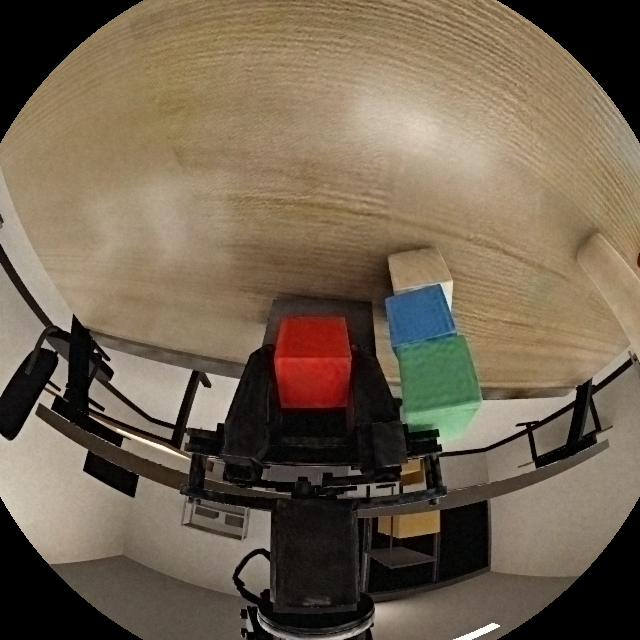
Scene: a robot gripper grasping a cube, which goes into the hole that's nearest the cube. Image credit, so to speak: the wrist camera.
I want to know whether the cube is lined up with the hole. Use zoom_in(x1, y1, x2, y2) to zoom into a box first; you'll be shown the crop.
zoom_in(230, 310, 400, 480)
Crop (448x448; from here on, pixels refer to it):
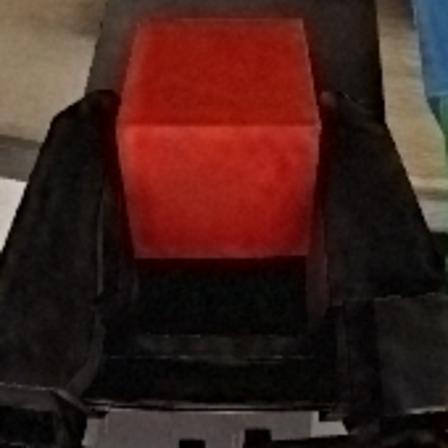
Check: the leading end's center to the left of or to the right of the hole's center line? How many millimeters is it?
7.6 mm right
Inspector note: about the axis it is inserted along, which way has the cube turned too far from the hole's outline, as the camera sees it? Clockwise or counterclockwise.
counterclockwise
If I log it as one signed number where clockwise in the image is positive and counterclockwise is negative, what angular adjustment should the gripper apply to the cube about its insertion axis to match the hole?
4.6°
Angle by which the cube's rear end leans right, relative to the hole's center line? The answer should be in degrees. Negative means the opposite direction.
3.9
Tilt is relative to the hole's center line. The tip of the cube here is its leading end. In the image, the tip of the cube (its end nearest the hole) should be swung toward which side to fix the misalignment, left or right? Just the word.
right
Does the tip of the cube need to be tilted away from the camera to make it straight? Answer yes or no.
yes
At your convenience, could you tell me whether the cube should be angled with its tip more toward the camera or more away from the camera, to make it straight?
Away
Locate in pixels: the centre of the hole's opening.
(183, 215)
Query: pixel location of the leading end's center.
(221, 196)
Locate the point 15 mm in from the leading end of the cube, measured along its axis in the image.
(217, 134)
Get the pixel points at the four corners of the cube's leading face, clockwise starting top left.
(147, 144), (296, 141), (310, 256), (130, 259)
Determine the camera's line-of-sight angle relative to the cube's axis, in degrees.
44.5
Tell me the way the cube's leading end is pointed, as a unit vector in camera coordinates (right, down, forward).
[0.03, 0.86, 0.51]
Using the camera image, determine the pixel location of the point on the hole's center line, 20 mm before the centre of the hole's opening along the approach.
(170, 167)
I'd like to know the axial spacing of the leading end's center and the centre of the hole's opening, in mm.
7.1
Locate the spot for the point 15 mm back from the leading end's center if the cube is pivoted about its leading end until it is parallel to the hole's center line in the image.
(216, 157)
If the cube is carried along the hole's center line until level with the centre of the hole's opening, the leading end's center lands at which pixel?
(223, 212)
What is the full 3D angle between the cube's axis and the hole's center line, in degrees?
18.9
